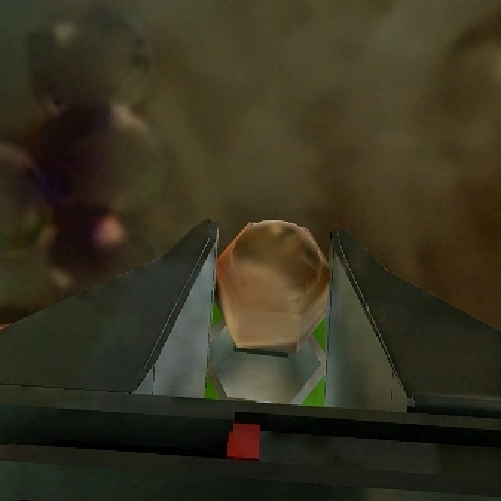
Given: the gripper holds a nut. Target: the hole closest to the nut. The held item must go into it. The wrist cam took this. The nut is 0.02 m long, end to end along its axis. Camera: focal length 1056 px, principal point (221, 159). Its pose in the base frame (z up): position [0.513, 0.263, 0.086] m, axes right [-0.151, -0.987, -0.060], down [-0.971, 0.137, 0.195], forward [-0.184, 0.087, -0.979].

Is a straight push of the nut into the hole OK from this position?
Not yet. Tilt the nut's rear end 8° to the far side, pivoting on its leading end. Then slide it straight in.

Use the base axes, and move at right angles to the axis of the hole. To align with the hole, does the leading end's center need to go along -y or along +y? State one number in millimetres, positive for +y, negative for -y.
0

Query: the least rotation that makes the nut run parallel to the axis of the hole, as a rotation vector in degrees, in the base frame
[2, 7, -1]

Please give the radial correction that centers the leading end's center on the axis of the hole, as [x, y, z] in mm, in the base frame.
[0.2, 0.3, -0.2]
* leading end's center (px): (270, 311)
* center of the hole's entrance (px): (262, 356)
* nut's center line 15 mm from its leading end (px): (275, 263)
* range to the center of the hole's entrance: 19.5 cm
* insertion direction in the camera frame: [-0.05, 0.72, 0.69]
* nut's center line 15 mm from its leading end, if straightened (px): (277, 253)
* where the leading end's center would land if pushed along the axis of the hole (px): (263, 358)
